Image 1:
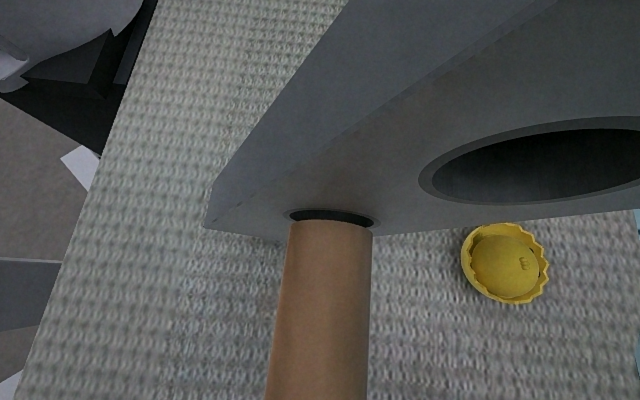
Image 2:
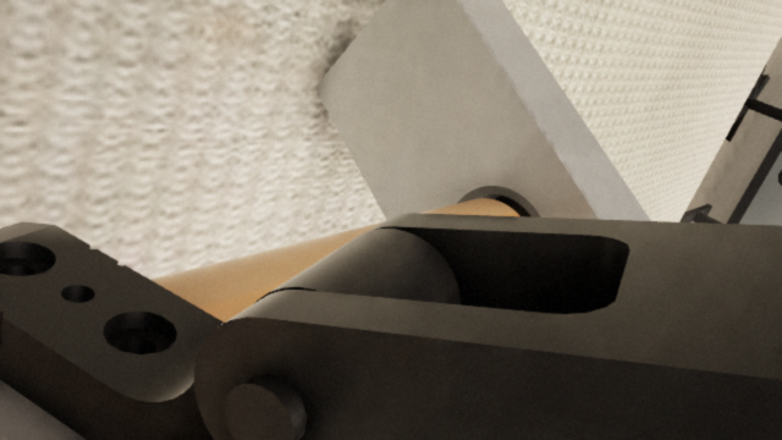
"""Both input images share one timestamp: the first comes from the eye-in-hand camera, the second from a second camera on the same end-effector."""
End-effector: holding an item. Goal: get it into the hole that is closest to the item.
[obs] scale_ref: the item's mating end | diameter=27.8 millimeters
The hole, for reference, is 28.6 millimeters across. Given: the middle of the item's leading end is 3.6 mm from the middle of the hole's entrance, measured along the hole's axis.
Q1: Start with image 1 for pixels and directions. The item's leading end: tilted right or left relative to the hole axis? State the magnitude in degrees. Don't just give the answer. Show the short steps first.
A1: Leading end at (330, 231)
30 mm back along its center line: (321, 329)
If it were straight, that would be at (322, 328)
The difference has a component of 0.4 px left
At about 3.32 px/mm, that's 0.4 / 3.32 = 0.1 mm
Its back end leans asin(0.1 / 30) = 0° that way
Final answer: 0 degrees

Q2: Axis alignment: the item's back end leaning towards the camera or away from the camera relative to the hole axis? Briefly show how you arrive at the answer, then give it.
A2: Leading end at (330, 231)
30 mm back along its center line: (321, 329)
If it were straight, that would be at (322, 328)
The difference has a component of 1.3 px towards the camera
At about 0.62 px/mm, that's 1.3 / 0.62 = 2.1 mm
Its back end leans asin(2.1 / 30) = 4° that way, so its leading end points away from the camera
Final answer: Towards
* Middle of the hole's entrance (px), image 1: (331, 220)
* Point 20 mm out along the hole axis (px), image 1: (325, 281)
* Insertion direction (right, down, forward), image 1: [0.10, -0.96, 0.28]
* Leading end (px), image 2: (487, 249)
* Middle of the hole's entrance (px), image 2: (494, 246)
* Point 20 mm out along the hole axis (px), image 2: (451, 258)
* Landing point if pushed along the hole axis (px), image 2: (494, 247)
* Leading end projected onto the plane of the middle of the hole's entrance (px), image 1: (331, 220)
